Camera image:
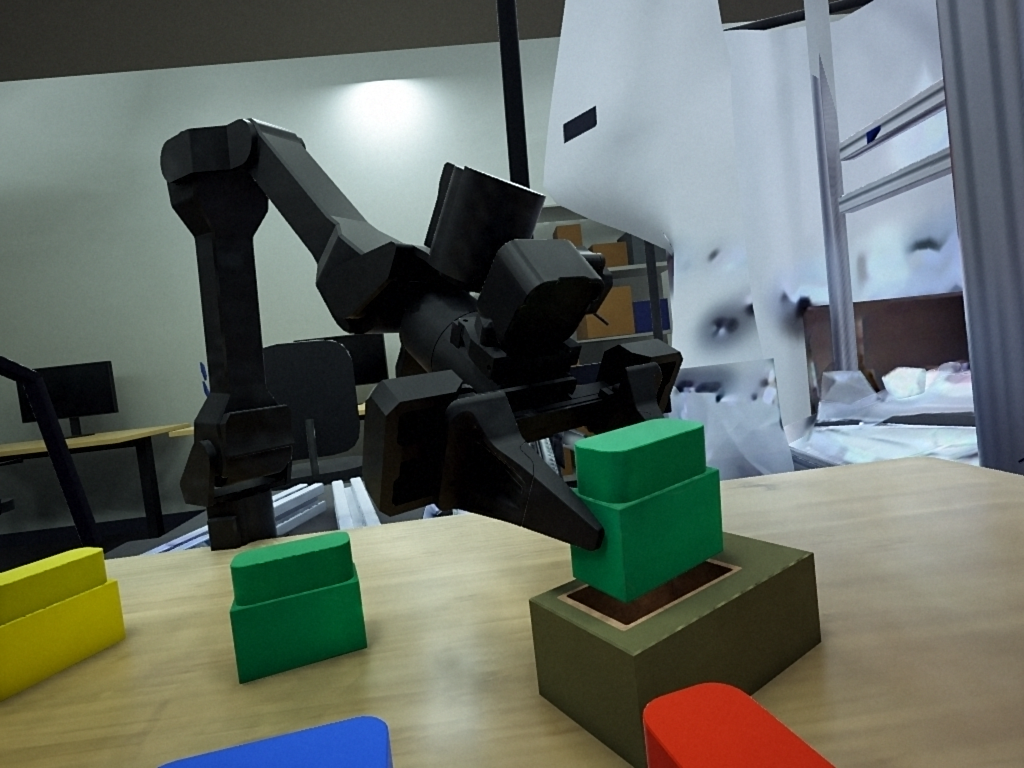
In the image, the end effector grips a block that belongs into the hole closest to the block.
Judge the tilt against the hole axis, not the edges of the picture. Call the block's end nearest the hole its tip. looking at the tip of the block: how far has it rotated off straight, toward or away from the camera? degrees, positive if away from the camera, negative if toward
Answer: +3.9°
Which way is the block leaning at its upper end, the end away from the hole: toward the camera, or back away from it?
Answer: Toward the camera
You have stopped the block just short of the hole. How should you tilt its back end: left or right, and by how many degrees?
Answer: Left, 1.6°
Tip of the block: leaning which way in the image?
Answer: Left
